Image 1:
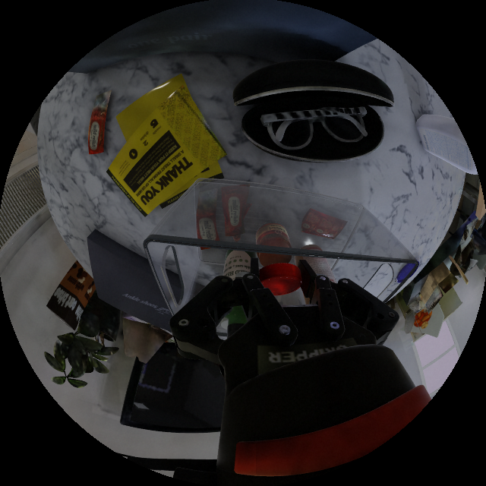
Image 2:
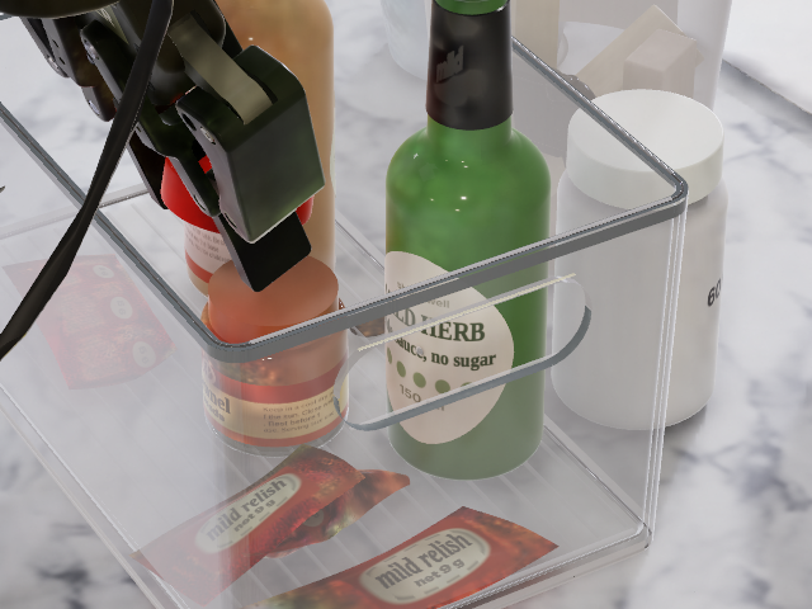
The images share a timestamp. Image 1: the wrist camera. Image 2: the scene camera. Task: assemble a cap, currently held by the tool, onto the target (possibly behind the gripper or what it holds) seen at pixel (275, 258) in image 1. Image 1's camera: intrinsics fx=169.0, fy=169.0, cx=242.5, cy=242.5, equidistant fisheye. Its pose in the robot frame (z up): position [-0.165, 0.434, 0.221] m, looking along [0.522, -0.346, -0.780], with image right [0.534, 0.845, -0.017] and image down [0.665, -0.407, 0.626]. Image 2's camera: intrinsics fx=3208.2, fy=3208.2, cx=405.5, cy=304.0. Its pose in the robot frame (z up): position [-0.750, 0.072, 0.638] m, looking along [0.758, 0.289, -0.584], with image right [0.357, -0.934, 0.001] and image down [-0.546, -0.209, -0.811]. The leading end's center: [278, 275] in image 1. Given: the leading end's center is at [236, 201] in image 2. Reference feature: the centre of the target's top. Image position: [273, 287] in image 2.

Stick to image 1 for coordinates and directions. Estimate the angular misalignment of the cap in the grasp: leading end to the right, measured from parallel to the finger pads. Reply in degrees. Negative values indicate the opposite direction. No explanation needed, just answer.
-2
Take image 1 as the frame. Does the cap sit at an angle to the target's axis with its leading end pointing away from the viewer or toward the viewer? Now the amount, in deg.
11° toward
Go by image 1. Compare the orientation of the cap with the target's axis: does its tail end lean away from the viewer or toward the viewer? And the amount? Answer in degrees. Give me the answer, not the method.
11° away
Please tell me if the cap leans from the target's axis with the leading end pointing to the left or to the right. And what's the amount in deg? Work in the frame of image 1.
3° right
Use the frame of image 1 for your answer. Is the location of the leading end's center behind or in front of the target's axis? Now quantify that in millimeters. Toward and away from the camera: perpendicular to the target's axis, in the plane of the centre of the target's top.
15.7 mm in front
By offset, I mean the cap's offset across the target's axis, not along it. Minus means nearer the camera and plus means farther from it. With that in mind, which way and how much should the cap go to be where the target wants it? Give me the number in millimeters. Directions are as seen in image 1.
+15.7 mm
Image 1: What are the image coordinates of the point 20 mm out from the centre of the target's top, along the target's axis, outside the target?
[277, 270]
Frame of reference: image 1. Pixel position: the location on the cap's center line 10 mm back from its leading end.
[279, 284]
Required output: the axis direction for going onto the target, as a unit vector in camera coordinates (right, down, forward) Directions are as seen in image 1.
[0.02, -0.63, 0.78]
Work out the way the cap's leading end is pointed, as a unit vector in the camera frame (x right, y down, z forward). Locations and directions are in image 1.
[0.02, -0.76, 0.65]
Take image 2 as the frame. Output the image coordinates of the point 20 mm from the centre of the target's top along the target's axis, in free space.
[271, 232]
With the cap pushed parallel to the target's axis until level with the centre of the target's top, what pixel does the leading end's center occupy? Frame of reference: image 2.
[240, 311]
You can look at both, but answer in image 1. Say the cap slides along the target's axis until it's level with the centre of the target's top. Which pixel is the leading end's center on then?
[273, 248]
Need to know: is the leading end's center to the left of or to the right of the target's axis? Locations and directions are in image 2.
Left
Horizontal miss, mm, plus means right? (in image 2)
-10.0 mm
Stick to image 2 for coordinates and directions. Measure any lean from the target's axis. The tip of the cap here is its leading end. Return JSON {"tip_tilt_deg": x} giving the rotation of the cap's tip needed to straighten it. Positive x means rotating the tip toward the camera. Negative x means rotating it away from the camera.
{"tip_tilt_deg": -6}
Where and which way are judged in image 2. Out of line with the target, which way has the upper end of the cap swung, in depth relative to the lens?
Away from the lens
